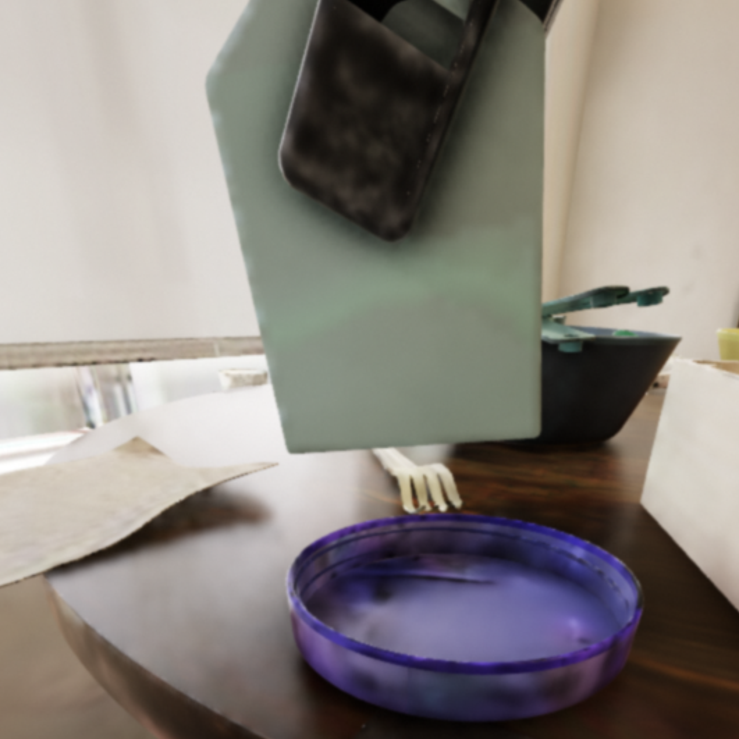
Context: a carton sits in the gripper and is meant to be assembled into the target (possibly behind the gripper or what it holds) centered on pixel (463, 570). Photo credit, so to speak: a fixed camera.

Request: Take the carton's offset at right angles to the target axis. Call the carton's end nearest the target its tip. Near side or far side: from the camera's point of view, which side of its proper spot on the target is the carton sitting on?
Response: Near side
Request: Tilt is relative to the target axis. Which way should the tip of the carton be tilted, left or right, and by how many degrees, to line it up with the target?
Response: Left, 7 degrees
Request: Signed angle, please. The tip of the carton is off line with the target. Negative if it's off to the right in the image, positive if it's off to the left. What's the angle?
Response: -7°
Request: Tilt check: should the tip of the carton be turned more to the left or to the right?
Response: left
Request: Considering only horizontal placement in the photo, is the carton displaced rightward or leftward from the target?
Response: It's displaced leftward.
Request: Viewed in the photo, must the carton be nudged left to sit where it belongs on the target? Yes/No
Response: No
